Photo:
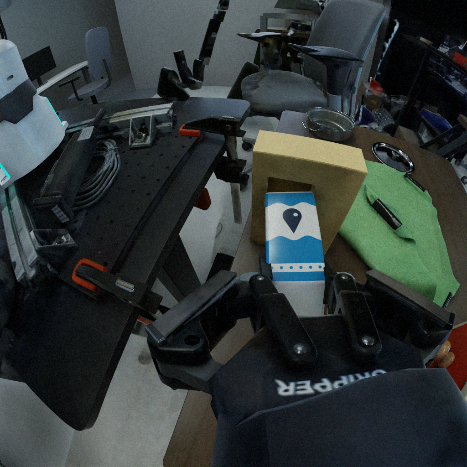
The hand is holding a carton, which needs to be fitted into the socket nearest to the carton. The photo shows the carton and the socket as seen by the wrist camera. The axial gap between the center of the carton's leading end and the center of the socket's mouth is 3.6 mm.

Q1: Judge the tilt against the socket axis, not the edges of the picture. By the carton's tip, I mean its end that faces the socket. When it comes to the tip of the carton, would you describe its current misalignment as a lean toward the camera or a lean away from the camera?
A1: Toward
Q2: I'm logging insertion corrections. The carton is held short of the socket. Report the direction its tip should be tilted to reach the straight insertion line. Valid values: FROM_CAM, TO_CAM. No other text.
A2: FROM_CAM
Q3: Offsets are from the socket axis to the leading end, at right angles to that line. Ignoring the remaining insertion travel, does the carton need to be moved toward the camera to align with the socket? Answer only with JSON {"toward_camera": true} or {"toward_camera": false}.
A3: {"toward_camera": true}
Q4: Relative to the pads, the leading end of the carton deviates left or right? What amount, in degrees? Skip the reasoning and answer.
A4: Right, 1°
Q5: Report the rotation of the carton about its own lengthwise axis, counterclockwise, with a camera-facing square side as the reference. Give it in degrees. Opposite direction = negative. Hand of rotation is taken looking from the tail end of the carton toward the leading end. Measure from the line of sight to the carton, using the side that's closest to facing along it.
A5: -5
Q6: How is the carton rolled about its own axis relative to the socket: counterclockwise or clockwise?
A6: Counterclockwise
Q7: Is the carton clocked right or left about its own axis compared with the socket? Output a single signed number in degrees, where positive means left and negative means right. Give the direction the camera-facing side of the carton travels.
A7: 7
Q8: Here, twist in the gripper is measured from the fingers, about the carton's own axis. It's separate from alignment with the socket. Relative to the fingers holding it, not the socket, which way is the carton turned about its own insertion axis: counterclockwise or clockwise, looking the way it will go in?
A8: Counterclockwise
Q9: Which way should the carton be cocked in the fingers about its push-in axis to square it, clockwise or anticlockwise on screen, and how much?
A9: clockwise, 6°
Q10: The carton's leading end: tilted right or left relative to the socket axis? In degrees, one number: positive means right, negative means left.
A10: -10
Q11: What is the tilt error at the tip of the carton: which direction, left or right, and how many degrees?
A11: Left, 10°
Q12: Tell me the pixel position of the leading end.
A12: [288, 206]
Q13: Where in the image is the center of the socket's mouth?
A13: [288, 198]
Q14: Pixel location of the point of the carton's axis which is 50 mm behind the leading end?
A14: [292, 258]
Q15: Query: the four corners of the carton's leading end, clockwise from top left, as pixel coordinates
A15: [265, 191], [312, 190], [308, 219], [267, 220]
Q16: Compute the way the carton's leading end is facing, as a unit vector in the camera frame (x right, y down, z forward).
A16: [0.08, -0.84, 0.54]
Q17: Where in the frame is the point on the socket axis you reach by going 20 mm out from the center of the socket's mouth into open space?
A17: [285, 215]
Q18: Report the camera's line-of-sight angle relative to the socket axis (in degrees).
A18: 46°
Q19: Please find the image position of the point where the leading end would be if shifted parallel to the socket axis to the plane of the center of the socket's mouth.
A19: [289, 203]
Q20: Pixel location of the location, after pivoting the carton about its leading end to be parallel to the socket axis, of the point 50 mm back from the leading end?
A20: [281, 256]
